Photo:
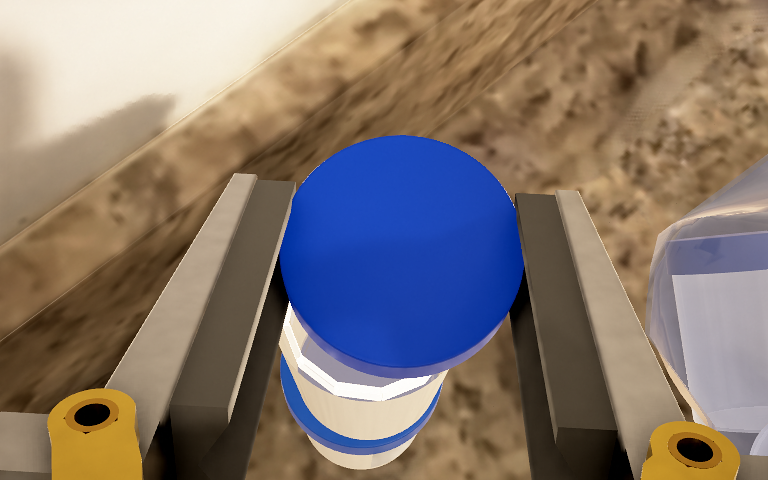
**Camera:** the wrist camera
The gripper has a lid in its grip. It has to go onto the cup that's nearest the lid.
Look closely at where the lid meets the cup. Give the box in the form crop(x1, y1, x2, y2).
crop(160, 60, 560, 460)
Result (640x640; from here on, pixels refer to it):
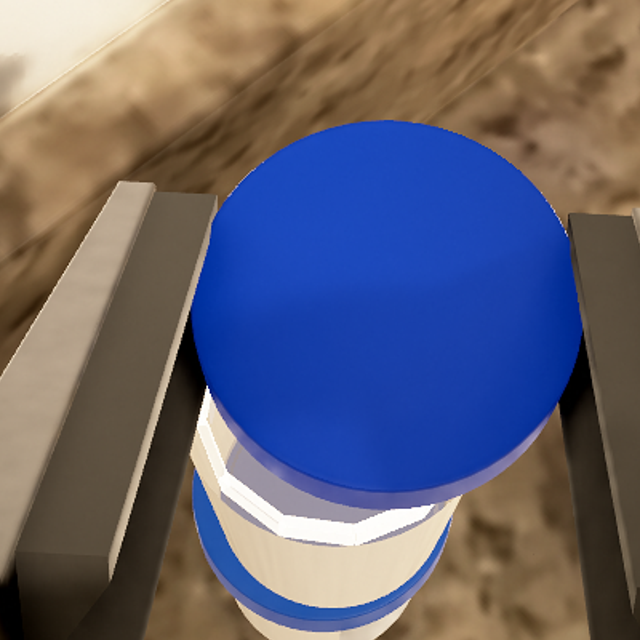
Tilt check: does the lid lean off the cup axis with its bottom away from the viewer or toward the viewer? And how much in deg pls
away, 4.3 degrees
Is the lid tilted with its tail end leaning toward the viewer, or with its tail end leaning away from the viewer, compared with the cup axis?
toward
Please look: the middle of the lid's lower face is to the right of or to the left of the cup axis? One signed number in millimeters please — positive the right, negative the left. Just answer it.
5.4
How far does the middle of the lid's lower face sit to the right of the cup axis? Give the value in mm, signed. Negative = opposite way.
5.4
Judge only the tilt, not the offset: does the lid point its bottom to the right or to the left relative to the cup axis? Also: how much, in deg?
right, 0.6 degrees
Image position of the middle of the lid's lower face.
(385, 323)
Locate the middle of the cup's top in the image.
(337, 393)
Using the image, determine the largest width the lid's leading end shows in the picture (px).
375 px
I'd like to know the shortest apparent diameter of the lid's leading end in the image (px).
355 px
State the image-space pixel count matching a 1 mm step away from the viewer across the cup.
6.9
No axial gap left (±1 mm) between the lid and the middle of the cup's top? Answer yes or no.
no
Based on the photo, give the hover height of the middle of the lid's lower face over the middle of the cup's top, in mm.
26.3 mm
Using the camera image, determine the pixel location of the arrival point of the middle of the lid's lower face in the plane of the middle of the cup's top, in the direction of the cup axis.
(376, 394)
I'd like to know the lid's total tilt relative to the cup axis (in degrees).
4.3 degrees
